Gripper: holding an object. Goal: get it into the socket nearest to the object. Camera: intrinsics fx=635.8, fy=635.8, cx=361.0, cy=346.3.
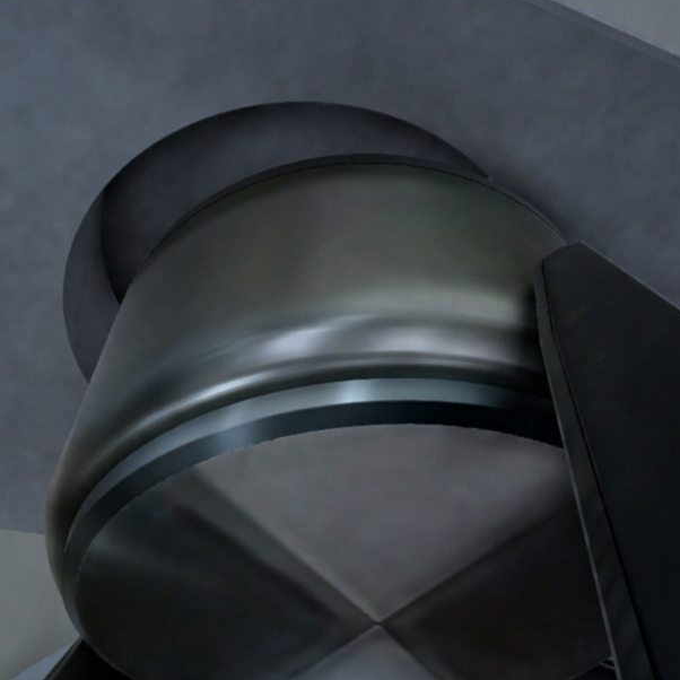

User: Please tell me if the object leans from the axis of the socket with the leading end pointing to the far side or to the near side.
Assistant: near side
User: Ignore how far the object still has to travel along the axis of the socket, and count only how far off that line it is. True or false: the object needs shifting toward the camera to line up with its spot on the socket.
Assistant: True
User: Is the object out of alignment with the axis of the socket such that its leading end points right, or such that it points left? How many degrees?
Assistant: 2° right
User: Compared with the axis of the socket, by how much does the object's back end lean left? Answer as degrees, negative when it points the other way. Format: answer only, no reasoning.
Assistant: 2
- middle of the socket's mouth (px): [308, 337]
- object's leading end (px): [360, 376]
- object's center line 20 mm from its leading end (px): [368, 483]
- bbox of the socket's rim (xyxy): [63, 101, 536, 489]
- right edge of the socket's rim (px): [535, 317]
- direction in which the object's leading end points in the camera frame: [-0.05, -0.65, 0.76]
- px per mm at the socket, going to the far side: 5.2
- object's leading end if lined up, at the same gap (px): [309, 363]
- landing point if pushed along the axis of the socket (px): [356, 350]
